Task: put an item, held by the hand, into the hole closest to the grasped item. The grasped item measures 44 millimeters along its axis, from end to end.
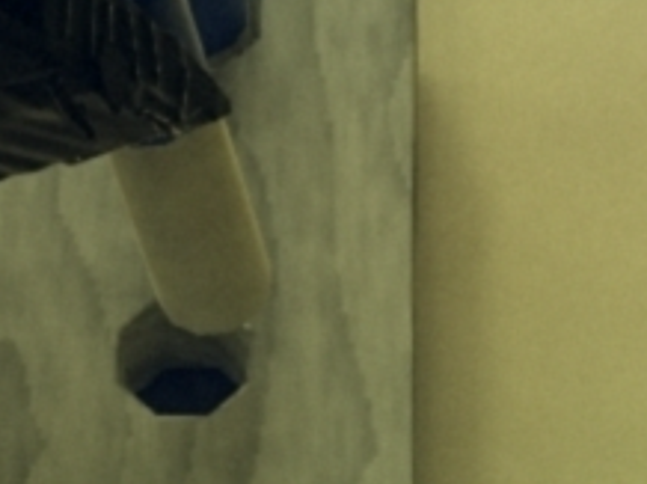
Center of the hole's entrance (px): (184, 355)
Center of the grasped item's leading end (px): (215, 287)
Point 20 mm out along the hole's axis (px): (171, 227)
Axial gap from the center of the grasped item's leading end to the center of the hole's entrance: 10.6 mm
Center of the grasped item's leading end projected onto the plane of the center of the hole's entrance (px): (221, 353)
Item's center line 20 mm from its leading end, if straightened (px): (203, 151)
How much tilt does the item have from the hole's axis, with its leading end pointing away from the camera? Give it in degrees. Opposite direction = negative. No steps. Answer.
-2.2
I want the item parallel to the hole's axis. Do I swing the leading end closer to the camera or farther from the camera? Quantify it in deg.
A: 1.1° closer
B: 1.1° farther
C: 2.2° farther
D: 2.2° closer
C
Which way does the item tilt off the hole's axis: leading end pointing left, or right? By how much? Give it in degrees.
Right, 7.2°
